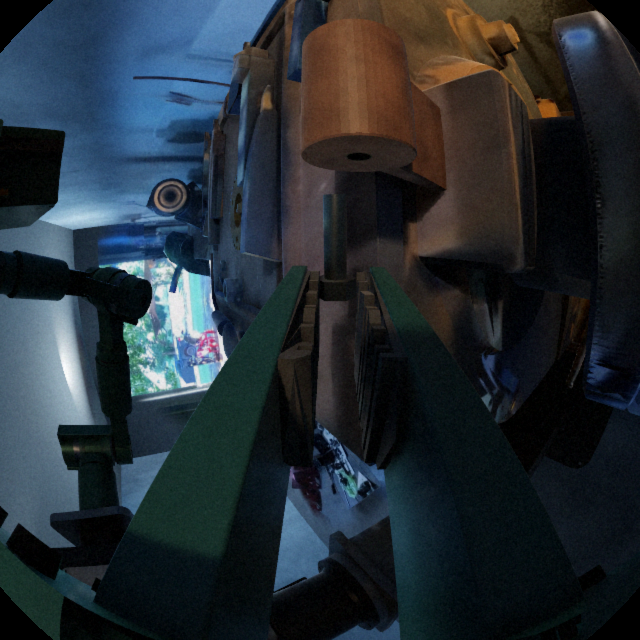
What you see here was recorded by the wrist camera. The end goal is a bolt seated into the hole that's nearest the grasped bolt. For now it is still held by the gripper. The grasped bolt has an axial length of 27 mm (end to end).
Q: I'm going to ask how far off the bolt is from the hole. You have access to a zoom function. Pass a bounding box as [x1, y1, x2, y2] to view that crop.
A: [220, 50, 480, 310]
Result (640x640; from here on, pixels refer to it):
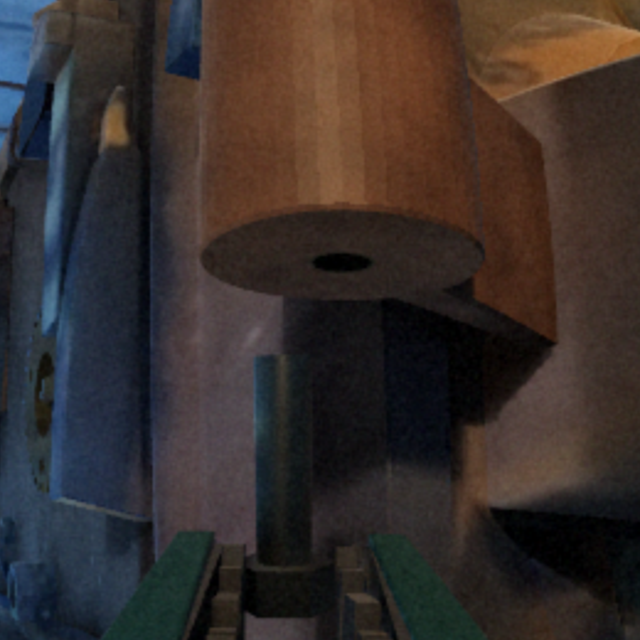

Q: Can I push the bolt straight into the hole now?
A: No. Tilt the bolt's tail end 9° to the near side, pivoting on its leading end. Move the bolt 7 mm right and 5 mm to the far side. Then push it straight in.
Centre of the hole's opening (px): (341,263)
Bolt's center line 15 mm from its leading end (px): (283,497)
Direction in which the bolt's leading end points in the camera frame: [-0.02, -0.93, -0.37]
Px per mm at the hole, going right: 9.0
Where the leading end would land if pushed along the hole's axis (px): (281,247)
